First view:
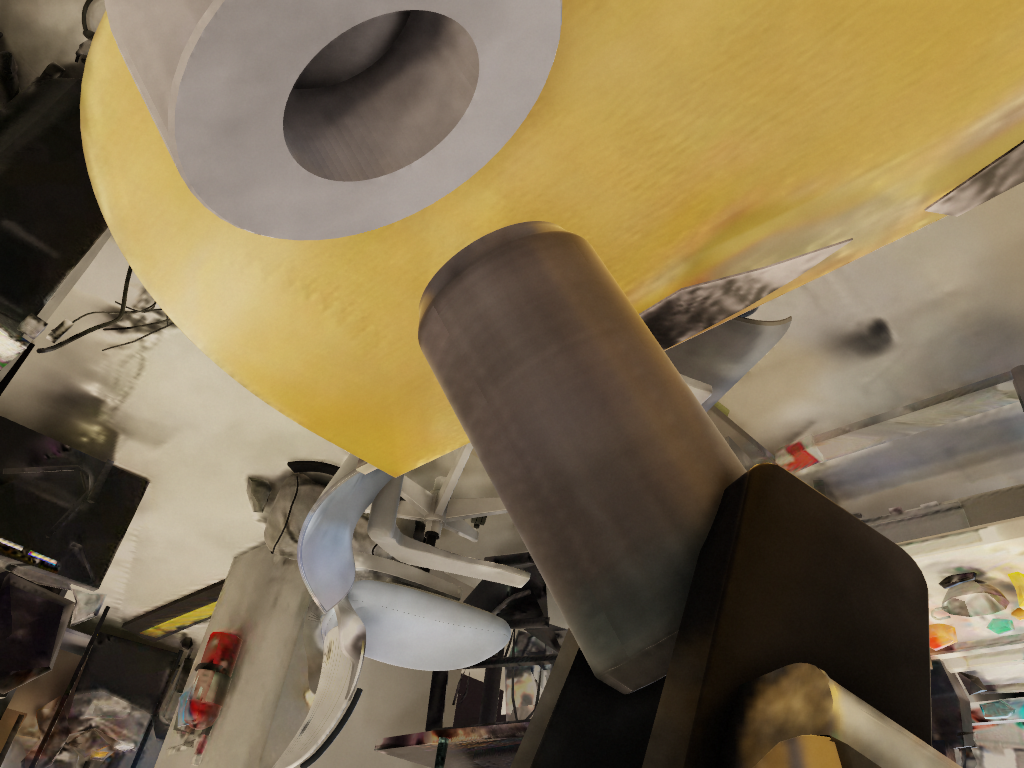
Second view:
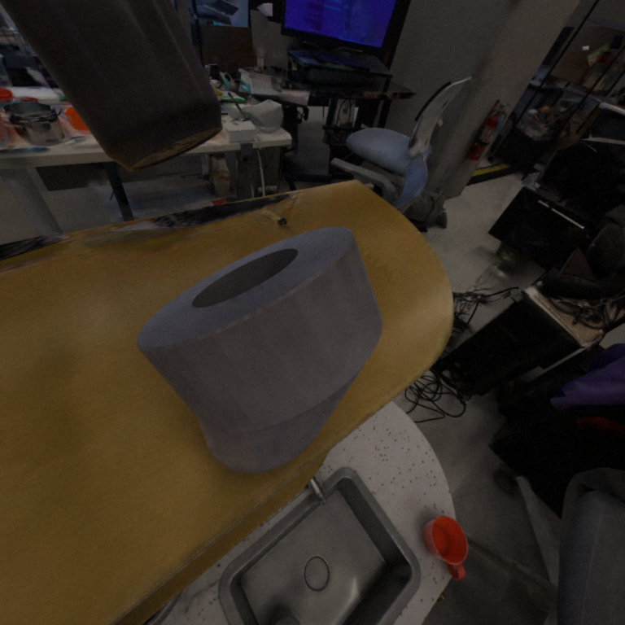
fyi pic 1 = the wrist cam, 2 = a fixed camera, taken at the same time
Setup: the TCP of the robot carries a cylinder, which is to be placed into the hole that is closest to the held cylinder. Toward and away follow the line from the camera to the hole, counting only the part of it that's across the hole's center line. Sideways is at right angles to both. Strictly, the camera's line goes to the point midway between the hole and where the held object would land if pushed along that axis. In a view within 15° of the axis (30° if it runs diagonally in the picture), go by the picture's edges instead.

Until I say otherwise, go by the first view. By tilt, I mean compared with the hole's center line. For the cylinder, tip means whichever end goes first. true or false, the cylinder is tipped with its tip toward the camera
false

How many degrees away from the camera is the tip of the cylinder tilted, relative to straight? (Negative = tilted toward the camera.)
5°

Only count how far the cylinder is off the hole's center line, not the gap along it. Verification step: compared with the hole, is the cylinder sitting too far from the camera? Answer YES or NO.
YES

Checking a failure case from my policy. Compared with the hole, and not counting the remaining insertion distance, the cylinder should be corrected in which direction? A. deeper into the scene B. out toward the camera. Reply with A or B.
B

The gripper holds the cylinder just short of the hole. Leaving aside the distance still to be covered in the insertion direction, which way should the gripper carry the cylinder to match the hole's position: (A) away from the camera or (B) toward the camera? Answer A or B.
B
